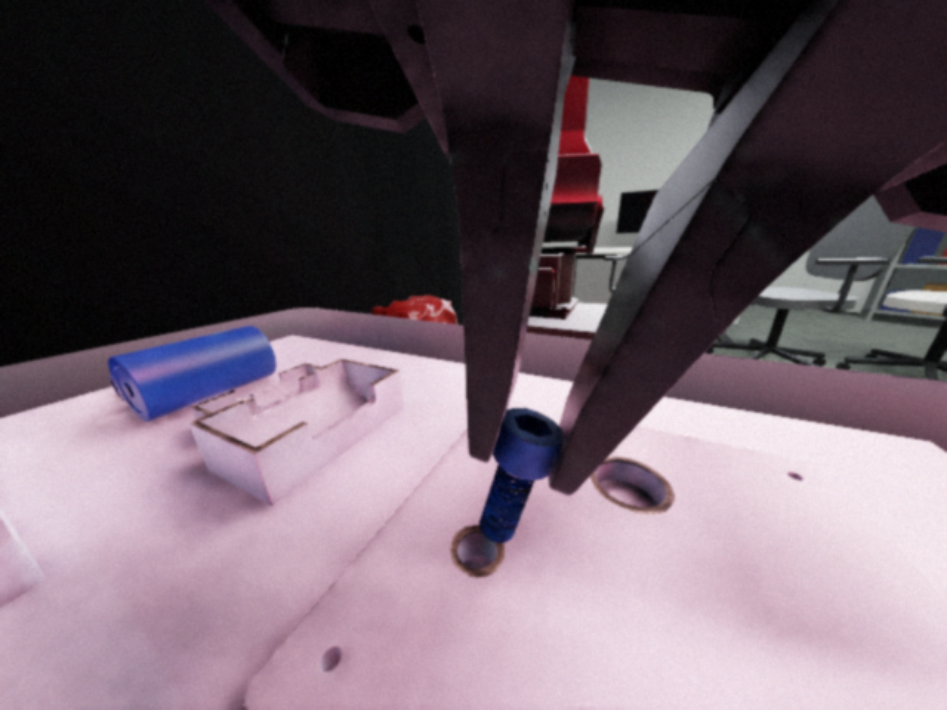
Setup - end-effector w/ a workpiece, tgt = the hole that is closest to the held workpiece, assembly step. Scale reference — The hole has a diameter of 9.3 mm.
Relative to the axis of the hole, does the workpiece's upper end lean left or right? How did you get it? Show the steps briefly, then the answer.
Bottom at (496, 527)
20 mm back along its center line: (521, 457)
If it were straight, that would be at (496, 455)
The difference has a component of 25.1 px right
At about 5.0 px/mm, that's 25.1 / 5.0 = 5.0 mm
Its upper end leans asin(5.0 / 20) = 14° that way, so its bottom points left
So: right

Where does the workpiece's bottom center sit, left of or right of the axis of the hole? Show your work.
Bottom at (496, 527), hole at (477, 548)
Gap along the axis ≈ 7.4 mm
Pushed straight in, it lands at (496, 550)
Its miss has a component of 18.9 px right
Scale that way ≈ 4.27 px/mm
Offset = 18.9 / 4.27 = 4.4 mm
So: right

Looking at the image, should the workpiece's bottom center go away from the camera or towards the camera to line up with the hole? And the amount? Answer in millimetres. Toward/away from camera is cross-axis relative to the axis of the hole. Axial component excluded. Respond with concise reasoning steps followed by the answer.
Bottom at (496, 527), hole at (477, 548)
Gap along the axis ≈ 7.4 mm
Pushed straight in, it lands at (496, 550)
Its miss has a component of 1.9 px towards the camera
Scale that way ≈ 4.11 px/mm
Offset = 1.9 / 4.11 = 0.5 mm
So: away, 0.5 mm

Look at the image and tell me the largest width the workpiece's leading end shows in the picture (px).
38 px

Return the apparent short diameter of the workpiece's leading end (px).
29 px

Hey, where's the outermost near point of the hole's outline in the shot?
(477, 569)

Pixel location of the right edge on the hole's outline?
(497, 548)

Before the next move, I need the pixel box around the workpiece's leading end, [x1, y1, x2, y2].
[478, 512, 513, 545]

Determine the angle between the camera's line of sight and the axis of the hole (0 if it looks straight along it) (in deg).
36°

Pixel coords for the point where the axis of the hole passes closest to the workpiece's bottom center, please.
(476, 525)
